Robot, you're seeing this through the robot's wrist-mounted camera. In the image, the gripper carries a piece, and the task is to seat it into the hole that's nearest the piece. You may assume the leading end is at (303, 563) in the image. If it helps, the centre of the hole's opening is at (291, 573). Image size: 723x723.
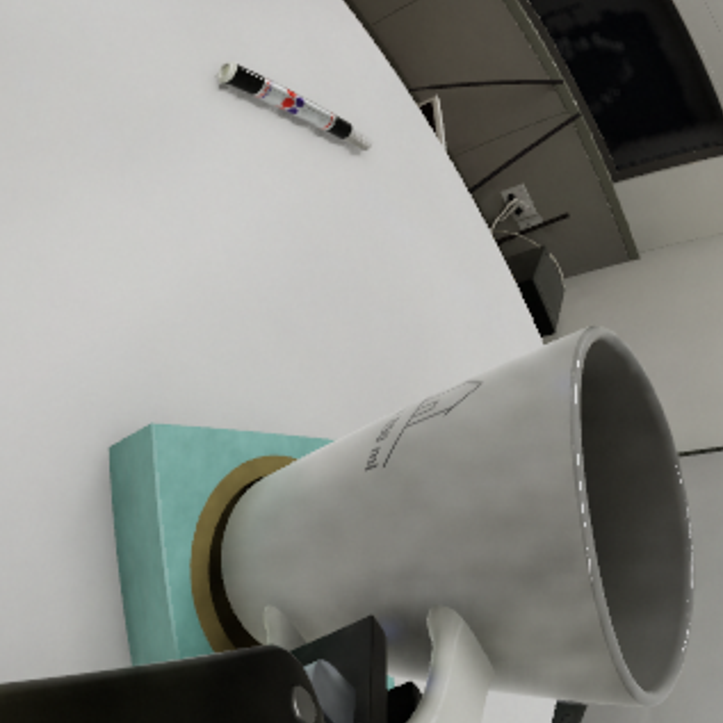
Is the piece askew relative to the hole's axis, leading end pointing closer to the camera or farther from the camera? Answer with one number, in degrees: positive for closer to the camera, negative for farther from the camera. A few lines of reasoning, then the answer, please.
If it were straight, the piece would be seen about 45° from end-on
It's seen about 37° from end-on
Its back end leans 45 - 37 = 8° closer to the camera, so its leading end points farther from the camera
Answer: -8

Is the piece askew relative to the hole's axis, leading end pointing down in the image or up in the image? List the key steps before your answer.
Leading end at (303, 563)
50 mm back along its center line: (401, 549)
If it were straight, that would be at (415, 552)
The difference has a component of 4.3 px up in the image
At about 3.24 px/mm, that's 4.3 / 3.24 = 1.3 mm
Its back end leans asin(1.3 / 50) = 1° that way, so its leading end points down in the image
Answer: down

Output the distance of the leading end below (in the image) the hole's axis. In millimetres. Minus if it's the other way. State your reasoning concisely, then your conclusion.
Leading end at (303, 563), hole at (291, 573)
Gap along the axis ≈ 8.0 mm
Pushed straight in, it lands at (288, 564)
Its miss has a component of 8.8 px up in the image
Scale that way ≈ 2.61 px/mm
Offset = 8.8 / 2.61 = 3.4 mm
Answer: -3.4

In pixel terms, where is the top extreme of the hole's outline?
(283, 474)

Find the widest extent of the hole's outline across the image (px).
201 px

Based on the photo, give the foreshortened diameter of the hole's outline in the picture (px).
146 px

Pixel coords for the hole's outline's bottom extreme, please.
(300, 672)

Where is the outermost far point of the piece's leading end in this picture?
(370, 557)

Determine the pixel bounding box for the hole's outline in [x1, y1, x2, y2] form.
[209, 473, 355, 674]

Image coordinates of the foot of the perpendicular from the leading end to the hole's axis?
(306, 572)
